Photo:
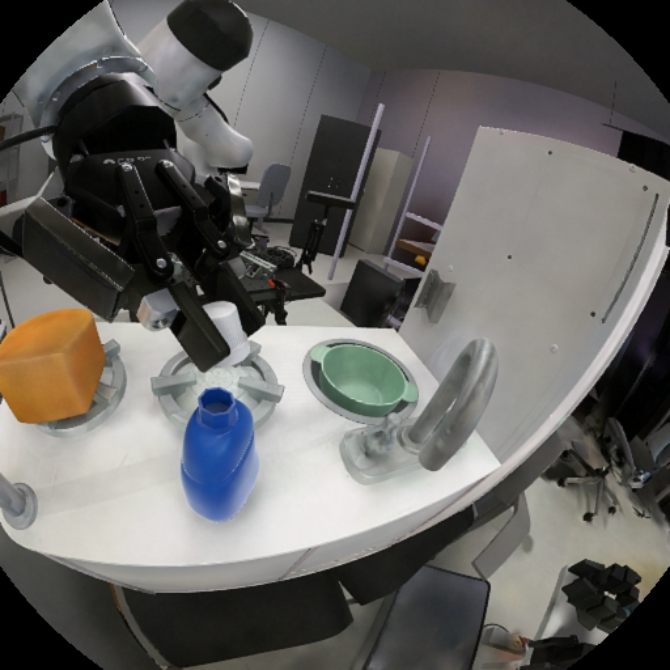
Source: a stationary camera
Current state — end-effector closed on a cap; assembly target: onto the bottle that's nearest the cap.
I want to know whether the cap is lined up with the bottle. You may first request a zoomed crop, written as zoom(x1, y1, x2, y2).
zoom(110, 270, 290, 450)
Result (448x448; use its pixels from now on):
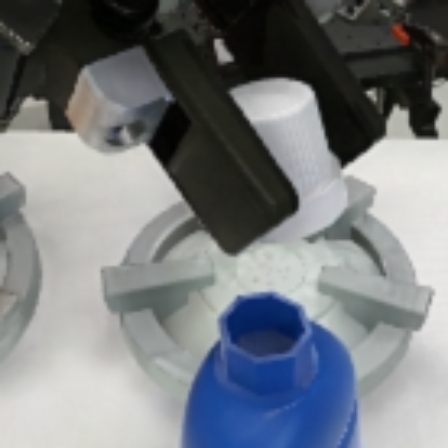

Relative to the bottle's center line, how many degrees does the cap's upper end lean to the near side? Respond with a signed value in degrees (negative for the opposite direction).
-8

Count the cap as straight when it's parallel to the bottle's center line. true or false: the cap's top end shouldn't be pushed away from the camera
true

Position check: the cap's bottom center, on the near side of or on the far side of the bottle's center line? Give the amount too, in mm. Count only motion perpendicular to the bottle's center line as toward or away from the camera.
Far side, 11.2 mm

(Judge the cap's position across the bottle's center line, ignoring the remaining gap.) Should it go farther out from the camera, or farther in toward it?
Farther in toward the camera, 11.2 mm.

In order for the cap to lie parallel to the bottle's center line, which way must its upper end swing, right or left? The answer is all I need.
Right

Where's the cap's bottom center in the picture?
(285, 207)

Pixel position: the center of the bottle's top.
(264, 325)

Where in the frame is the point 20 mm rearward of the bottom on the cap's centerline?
(267, 115)

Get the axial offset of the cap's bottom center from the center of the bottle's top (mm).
22.4 mm

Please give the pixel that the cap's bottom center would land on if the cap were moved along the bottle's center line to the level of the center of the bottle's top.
(283, 286)

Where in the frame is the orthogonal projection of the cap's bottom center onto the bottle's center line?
(264, 244)
